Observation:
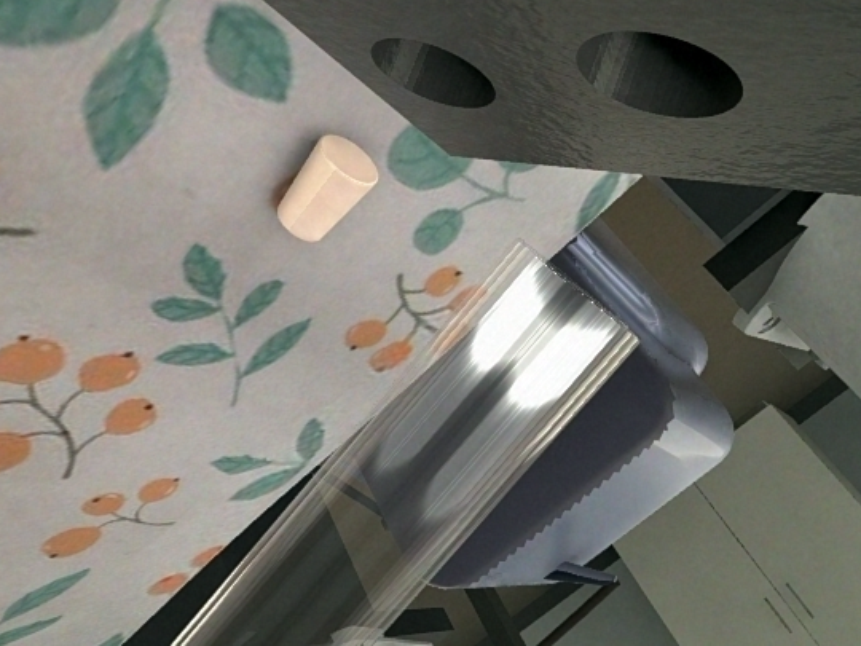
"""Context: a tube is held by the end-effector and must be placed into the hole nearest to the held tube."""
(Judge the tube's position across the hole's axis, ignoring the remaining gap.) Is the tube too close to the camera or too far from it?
Too far

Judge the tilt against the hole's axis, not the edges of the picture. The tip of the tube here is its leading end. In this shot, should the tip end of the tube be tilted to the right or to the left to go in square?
It should be tilted to the left.

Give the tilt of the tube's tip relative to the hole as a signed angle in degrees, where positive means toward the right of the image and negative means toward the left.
+21.3°

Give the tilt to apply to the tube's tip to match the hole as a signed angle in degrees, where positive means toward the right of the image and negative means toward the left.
-21.3°

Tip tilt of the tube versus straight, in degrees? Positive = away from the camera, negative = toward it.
-11.2°
